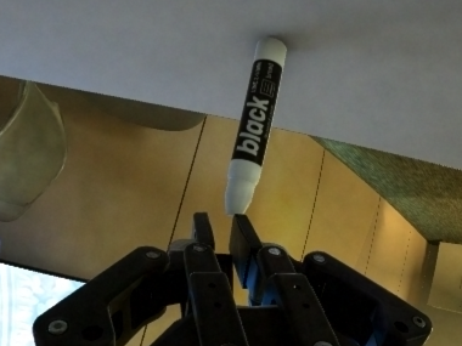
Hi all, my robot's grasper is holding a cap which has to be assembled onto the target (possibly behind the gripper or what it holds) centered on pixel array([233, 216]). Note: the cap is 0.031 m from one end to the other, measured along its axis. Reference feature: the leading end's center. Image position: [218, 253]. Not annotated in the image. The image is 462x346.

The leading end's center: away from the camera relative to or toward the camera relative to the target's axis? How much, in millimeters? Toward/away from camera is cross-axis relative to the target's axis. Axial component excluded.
Hard to tell from this view: somewhere between 16.0 mm toward and 4.0 mm away. I'd look again from closer, or from another side.

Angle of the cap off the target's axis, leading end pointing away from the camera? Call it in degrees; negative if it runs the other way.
-2

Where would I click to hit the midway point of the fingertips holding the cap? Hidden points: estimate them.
[218, 228]

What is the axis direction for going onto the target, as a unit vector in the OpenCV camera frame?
[0.27, -0.96, 0.04]

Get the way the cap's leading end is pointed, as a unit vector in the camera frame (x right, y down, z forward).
[0.06, -1.00, 0.04]

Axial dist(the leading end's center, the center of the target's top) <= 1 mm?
no

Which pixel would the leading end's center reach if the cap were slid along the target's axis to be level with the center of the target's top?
[228, 214]

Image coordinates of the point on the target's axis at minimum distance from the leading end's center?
[223, 255]
